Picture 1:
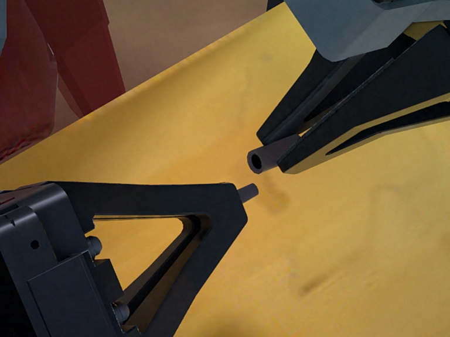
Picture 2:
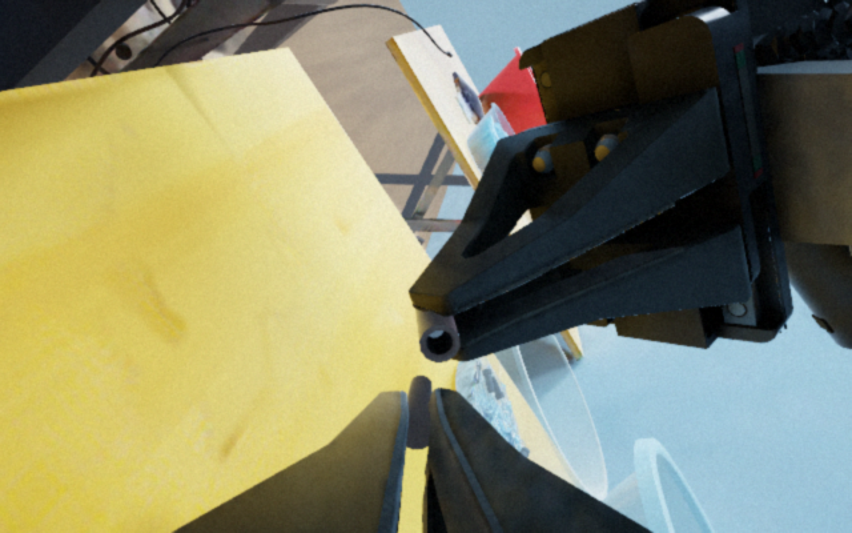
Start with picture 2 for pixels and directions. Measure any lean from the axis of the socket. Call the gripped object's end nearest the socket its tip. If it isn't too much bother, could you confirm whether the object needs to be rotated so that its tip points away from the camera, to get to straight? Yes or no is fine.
Yes
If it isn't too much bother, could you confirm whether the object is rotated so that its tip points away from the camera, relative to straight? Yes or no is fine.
No
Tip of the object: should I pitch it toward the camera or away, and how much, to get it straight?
Away, 5°
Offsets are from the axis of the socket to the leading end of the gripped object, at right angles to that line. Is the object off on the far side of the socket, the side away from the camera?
Yes
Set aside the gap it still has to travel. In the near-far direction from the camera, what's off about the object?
It's too far from the camera.
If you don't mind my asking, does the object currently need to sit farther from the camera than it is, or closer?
closer
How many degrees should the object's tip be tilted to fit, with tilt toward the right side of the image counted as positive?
-6°
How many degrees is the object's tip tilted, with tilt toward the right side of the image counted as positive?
6°
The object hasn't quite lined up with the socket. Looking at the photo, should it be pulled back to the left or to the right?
It should be pulled back to the right.
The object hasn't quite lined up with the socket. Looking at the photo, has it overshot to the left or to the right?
It has overshot to the left.
